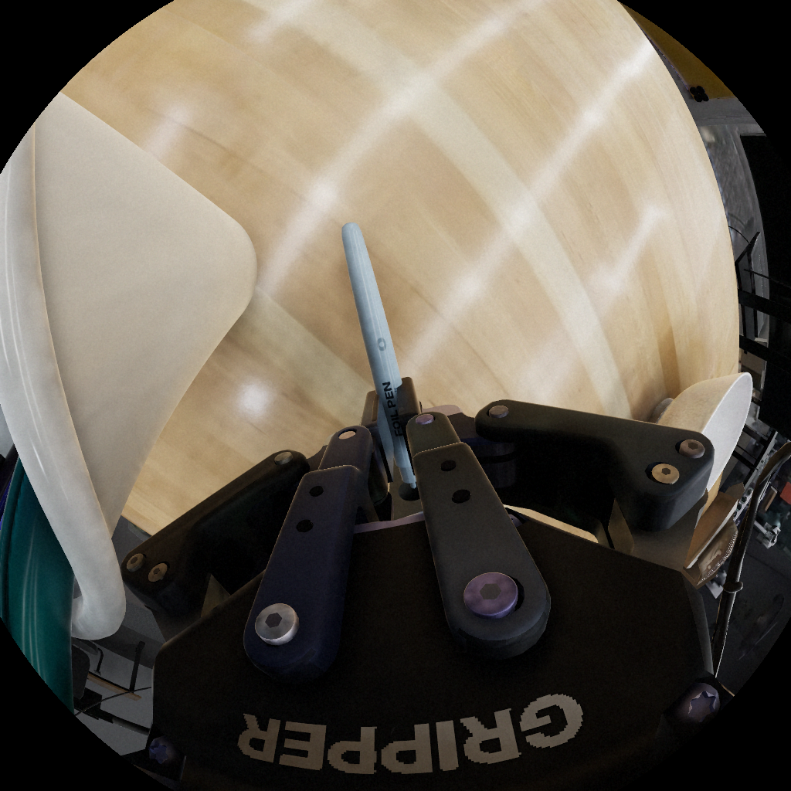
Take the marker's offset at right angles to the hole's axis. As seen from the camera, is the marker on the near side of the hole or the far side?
near
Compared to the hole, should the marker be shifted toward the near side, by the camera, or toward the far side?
Toward the far side, 3.6 mm.
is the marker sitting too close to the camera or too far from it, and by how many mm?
too close to the camera, 3.6 mm
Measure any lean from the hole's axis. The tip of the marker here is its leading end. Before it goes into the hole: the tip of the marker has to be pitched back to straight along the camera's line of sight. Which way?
Away from the lens
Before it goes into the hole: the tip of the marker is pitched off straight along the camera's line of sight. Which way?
Toward the lens
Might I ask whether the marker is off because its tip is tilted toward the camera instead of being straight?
Yes
